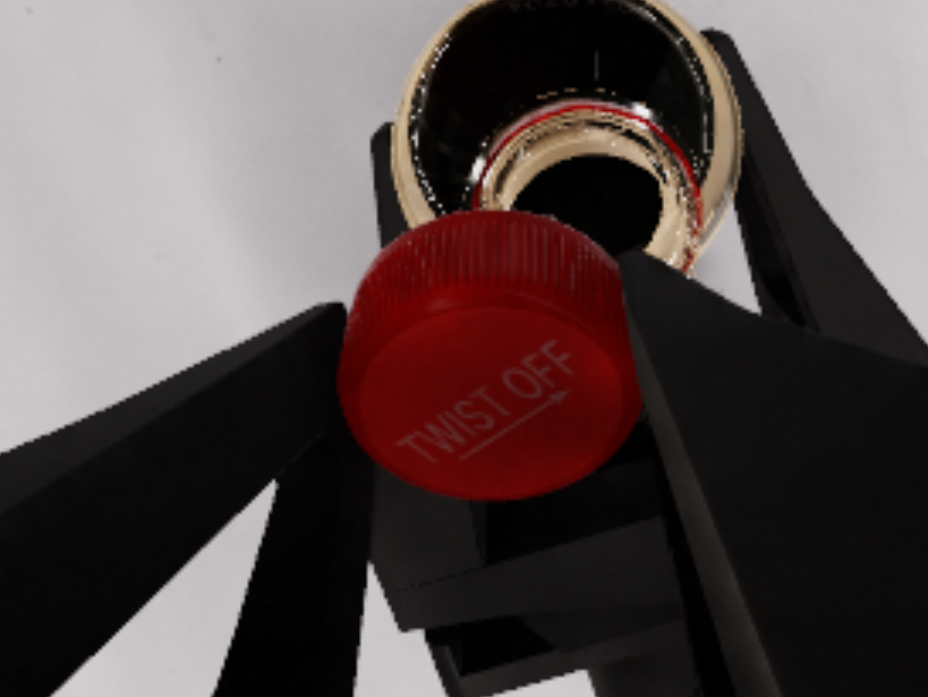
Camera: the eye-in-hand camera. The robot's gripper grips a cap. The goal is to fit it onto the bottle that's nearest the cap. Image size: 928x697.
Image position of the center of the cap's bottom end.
(494, 322)
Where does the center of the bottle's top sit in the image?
(594, 245)
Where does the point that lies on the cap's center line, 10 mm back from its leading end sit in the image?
(492, 389)
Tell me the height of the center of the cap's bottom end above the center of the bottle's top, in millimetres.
12 mm
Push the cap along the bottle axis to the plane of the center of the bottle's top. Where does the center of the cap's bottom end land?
(496, 285)
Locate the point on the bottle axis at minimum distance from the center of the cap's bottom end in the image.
(603, 278)
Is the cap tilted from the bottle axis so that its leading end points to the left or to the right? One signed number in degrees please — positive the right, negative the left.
2
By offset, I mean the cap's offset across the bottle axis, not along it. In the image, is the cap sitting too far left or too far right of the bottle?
Left
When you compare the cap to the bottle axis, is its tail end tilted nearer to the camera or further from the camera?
Further
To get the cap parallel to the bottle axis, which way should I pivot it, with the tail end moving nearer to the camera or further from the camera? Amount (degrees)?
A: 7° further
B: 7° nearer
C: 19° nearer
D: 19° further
C
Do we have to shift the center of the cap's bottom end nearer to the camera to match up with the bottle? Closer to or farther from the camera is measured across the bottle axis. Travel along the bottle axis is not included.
Yes
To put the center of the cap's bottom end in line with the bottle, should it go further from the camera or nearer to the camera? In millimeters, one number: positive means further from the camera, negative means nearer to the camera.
-4
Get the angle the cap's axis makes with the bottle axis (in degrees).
19°
